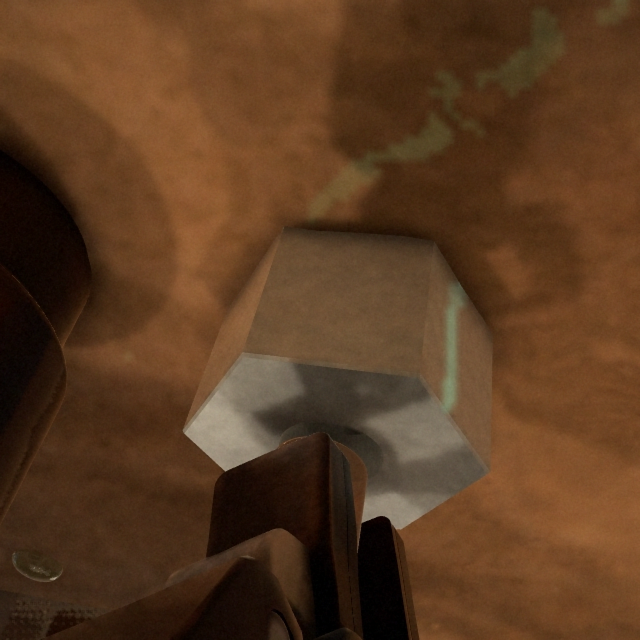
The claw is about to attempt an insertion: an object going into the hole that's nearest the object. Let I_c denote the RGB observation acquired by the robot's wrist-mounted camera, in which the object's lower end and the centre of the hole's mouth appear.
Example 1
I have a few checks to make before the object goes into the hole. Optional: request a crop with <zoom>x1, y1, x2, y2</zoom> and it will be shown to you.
<zoom>220, 340, 460, 580</zoom>
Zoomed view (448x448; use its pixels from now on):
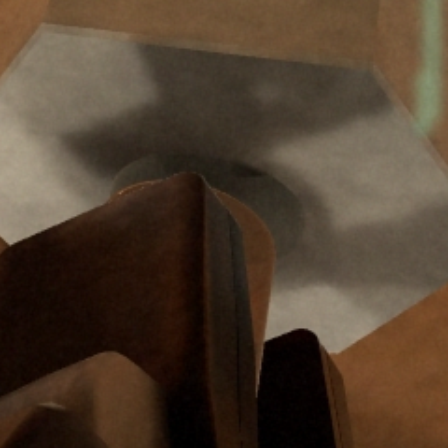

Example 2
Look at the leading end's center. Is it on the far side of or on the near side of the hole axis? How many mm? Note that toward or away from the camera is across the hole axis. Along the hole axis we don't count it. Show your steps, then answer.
Leading end at (186, 236), hole at (207, 211)
Gap along the axis ≈ 2.3 mm
Pushed straight in, it lands at (190, 217)
Its miss has a component of 9.0 px to the far side
Scale that way ≈ 5.46 px/mm
Offset = 9.0 / 5.46 = 1.6 mm
Final answer: 1.6 mm to the far side

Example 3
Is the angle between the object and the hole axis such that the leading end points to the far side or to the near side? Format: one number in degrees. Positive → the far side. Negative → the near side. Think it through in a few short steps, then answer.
If it were straight, the object would be seen about 58° from end-on
It's seen about 52° from end-on
Its back end leans 58 - 52 = 6° to the near side, so its leading end points to the far side
Final answer: 6
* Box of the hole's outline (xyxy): [110, 151, 307, 266]
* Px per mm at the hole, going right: 10.0
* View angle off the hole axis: 57°
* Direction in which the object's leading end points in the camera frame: [0.18, -0.63, 0.75]
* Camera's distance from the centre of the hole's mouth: 14.0 cm
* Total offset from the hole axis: 2.3 mm
